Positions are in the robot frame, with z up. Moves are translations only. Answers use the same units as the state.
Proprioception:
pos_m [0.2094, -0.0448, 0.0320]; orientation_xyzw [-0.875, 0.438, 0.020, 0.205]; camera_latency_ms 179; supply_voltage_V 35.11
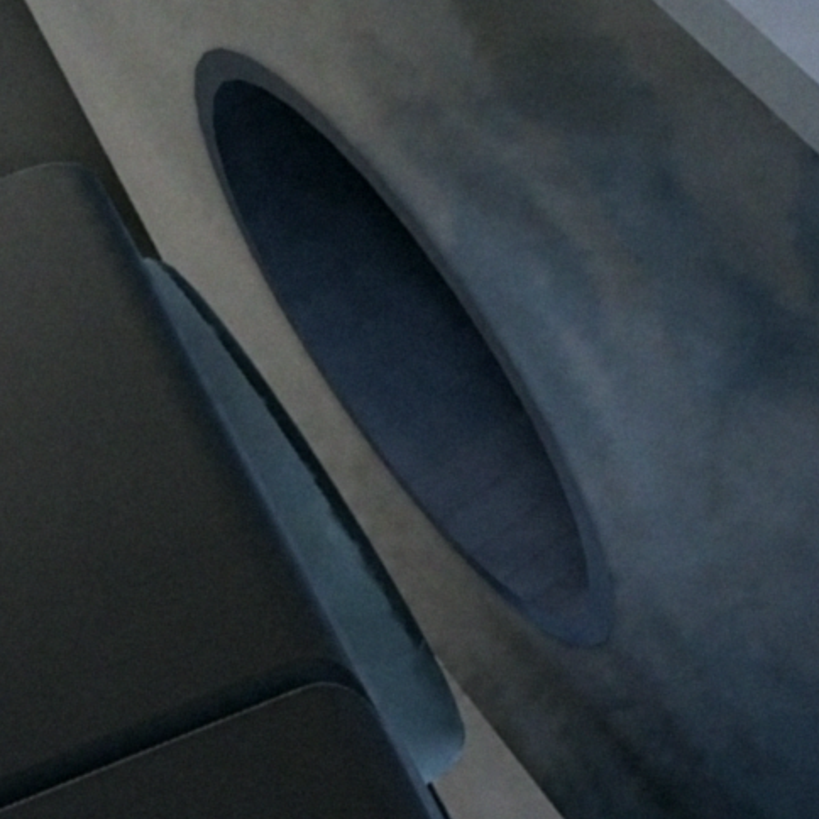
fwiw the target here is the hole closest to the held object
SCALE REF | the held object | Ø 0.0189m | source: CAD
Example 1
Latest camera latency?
179 ms
